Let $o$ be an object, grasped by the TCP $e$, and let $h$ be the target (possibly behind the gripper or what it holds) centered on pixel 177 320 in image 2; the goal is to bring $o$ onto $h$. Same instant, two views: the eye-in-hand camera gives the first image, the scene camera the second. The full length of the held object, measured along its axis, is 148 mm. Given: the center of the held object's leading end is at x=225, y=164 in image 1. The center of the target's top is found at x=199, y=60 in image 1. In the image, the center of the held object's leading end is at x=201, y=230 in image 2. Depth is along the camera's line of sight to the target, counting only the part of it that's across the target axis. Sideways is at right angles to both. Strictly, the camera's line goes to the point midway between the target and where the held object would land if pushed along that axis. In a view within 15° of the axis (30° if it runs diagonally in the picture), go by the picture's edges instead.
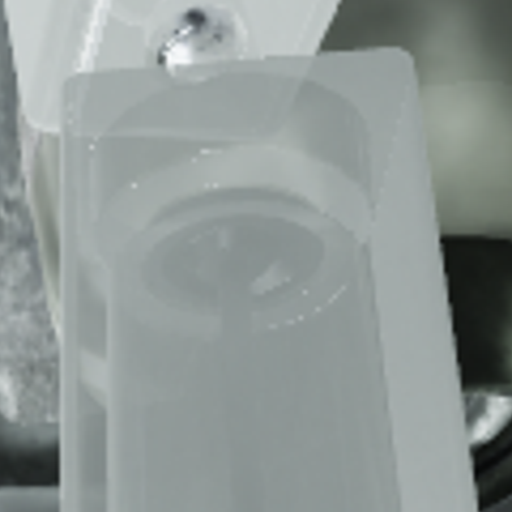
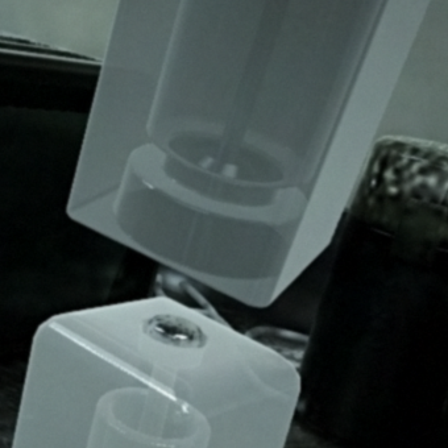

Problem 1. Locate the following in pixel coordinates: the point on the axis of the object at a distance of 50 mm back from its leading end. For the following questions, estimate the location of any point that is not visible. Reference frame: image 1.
x=246, y=466
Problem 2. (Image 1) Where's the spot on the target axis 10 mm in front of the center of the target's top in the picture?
x=211, y=104
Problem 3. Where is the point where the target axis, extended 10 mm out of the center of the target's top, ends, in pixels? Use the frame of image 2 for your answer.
x=187, y=280
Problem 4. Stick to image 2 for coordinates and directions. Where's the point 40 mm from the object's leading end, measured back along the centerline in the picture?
x=259, y=57
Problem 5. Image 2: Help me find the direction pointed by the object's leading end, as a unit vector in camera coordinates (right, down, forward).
[-0.21, 0.87, 0.45]
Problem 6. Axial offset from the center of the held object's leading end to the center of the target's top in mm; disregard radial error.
22 mm
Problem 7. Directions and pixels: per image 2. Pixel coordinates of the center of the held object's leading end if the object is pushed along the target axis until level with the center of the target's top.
x=179, y=322
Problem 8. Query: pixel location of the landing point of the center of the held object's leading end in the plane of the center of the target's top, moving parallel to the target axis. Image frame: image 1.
x=197, y=64
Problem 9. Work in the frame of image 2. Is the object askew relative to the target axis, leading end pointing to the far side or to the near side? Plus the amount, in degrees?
far side, 10°
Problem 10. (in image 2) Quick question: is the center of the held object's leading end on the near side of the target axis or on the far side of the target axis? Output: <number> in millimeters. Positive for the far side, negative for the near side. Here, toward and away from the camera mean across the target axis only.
0
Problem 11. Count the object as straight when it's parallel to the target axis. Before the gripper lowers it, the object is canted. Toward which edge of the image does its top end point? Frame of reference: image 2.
Right
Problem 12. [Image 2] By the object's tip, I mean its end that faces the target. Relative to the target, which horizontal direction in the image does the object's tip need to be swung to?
Right
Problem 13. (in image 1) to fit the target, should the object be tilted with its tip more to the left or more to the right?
left
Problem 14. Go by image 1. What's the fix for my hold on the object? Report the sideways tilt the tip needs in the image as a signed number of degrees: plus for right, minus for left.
-9°
